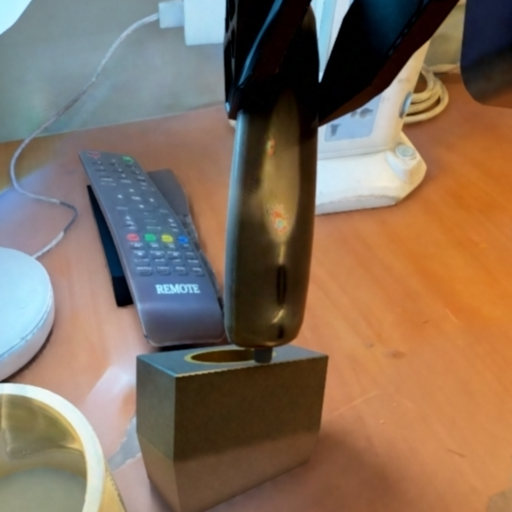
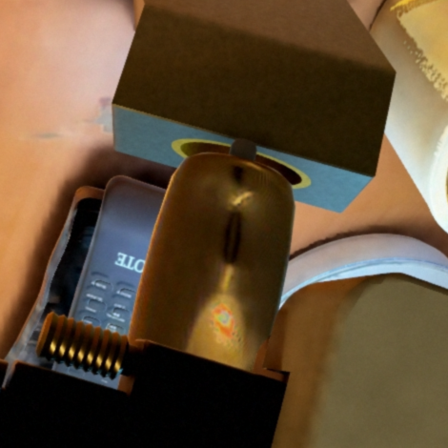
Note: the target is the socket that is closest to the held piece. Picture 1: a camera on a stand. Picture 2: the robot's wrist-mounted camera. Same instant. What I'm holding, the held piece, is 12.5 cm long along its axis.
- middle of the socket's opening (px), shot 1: [231, 355]
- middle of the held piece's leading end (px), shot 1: [262, 361]
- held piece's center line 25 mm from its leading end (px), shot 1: [266, 298]
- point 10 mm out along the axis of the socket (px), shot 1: [232, 332]
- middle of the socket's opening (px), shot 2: [240, 164]
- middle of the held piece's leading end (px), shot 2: [244, 143]
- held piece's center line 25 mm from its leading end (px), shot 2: [225, 225]
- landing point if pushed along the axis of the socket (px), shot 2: [246, 138]
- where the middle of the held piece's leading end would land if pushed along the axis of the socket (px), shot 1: [262, 365]
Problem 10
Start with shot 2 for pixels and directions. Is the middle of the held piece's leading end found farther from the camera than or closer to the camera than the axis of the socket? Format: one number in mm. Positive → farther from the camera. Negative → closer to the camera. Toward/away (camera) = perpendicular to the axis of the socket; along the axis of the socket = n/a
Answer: -18.9
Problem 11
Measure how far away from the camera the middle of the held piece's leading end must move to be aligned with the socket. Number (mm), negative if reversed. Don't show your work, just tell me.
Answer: 18.9
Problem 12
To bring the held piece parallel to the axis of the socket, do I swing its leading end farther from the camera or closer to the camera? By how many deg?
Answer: 1° closer
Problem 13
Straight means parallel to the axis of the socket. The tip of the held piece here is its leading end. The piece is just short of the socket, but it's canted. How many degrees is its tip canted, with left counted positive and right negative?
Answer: +2°
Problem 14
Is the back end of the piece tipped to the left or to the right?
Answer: right
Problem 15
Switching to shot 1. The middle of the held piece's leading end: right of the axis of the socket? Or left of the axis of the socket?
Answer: right
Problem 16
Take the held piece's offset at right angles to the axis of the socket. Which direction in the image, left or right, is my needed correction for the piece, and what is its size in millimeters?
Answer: Left, 12.8 mm
